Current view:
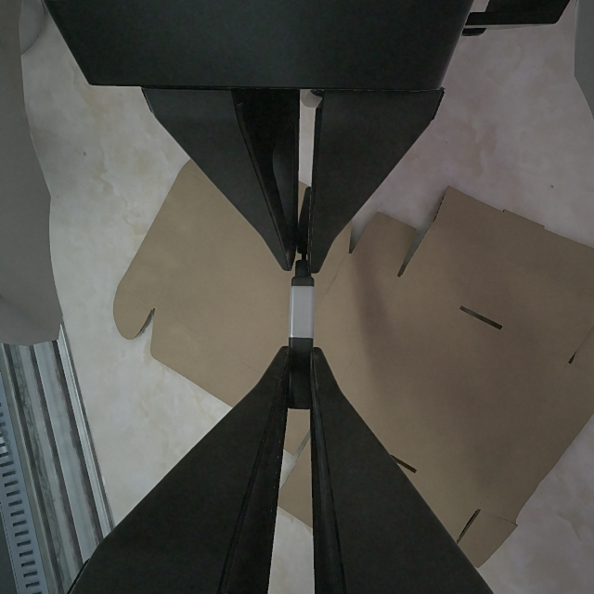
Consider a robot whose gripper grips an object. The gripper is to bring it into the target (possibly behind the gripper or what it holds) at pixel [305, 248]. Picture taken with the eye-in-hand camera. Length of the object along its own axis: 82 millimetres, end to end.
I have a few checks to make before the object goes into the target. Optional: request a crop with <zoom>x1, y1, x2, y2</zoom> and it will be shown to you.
<zoom>260, 210, 360, 310</zoom>
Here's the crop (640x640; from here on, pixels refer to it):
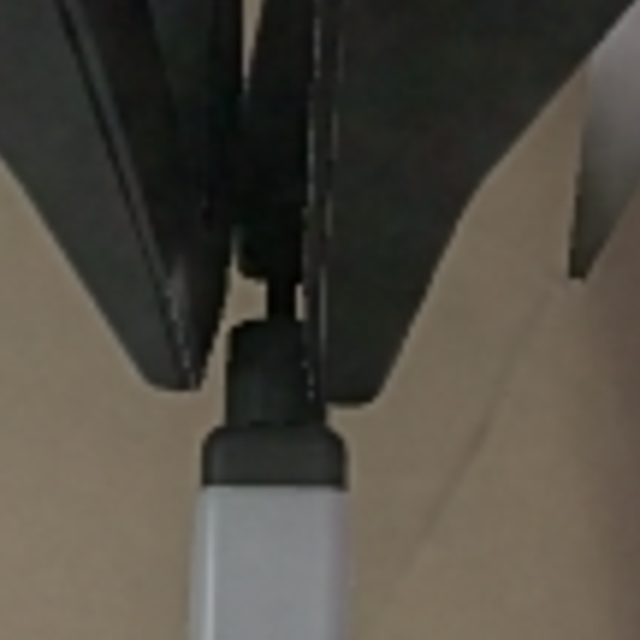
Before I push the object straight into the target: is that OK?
Not yet. Swing the object's back end 8° to the left and 4° nearer to the camera, pivoting on its leading end. Then push it straight in.
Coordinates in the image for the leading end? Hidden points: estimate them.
(282, 269)
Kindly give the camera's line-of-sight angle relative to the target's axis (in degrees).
59°
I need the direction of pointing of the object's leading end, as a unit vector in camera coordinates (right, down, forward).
[0.04, -0.97, 0.24]
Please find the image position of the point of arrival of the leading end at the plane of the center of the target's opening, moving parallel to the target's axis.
(285, 250)
